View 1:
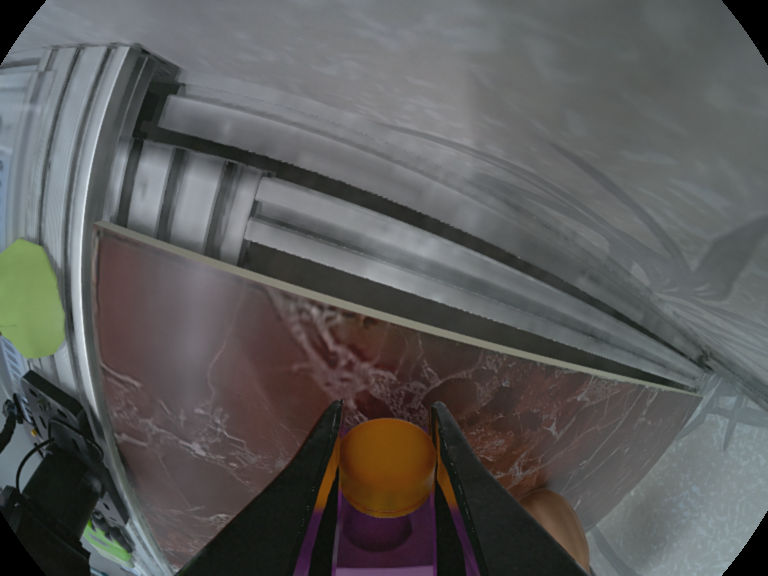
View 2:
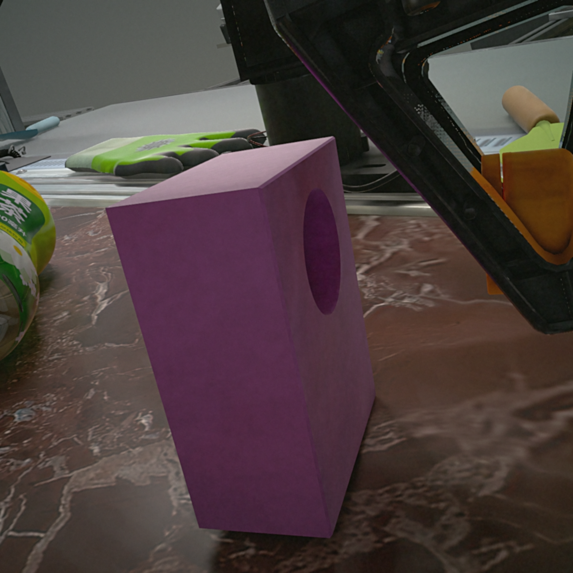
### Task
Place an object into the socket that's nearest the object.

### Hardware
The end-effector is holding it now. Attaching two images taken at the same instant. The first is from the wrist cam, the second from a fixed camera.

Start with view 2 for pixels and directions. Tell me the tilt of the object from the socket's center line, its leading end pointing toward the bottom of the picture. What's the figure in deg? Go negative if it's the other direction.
-1.5
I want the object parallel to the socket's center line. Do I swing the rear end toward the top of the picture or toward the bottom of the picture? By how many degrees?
Up, 1.5 degrees
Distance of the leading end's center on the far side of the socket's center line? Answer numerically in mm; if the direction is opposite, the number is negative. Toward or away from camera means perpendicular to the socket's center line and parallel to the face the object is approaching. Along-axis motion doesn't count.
-4.3
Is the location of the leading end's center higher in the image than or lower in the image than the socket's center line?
Higher
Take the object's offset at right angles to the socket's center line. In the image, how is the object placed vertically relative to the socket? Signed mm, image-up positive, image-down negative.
+2.5 mm
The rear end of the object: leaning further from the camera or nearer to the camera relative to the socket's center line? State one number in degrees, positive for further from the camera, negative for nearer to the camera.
0.2
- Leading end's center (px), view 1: (386, 480)
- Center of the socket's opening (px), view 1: (377, 520)
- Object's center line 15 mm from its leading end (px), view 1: (387, 453)
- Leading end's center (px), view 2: (485, 225)
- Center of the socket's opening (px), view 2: (323, 251)
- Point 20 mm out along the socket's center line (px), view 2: (404, 244)
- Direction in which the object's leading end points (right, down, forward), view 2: [-0.94, 0.04, 0.34]
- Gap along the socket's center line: 38.4 mm
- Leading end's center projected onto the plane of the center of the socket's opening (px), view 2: (317, 241)
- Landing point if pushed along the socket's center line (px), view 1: (385, 527)
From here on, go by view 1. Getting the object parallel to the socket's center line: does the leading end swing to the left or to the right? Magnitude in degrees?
Right, 0.2 degrees
